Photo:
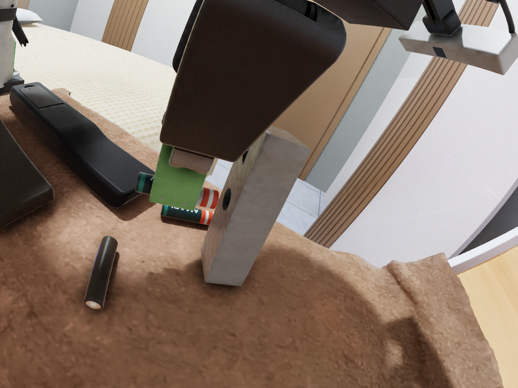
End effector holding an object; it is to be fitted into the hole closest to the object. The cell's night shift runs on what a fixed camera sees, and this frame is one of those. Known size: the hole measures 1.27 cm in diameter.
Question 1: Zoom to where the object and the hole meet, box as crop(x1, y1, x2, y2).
crop(160, 150, 260, 250)
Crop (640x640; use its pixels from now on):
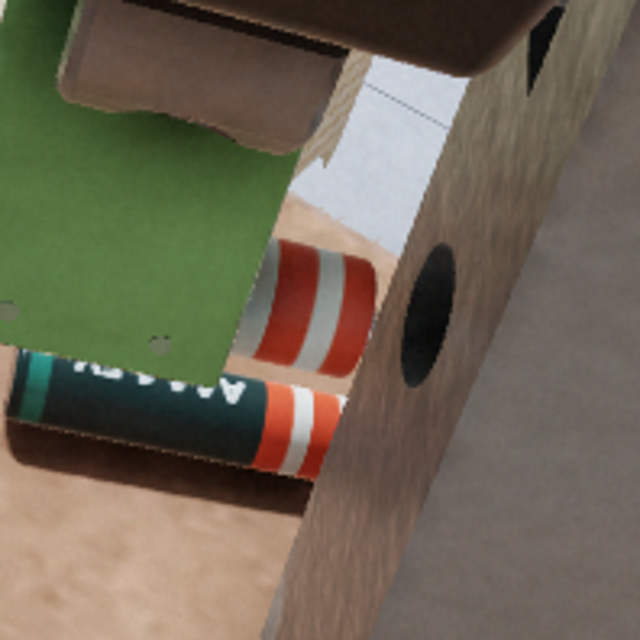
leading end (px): [370, 322]
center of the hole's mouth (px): [427, 315]
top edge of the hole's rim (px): [444, 242]
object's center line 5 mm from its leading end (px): [314, 309]
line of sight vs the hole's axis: 73°
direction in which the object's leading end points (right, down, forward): [0.89, 0.22, 0.40]
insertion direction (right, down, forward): [0.89, 0.23, 0.40]
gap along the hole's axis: 4.4 mm
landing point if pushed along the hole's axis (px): [419, 333]

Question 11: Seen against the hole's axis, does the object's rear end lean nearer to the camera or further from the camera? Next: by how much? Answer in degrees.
0°

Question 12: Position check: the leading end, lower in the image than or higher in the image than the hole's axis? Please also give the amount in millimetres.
1.7 mm lower
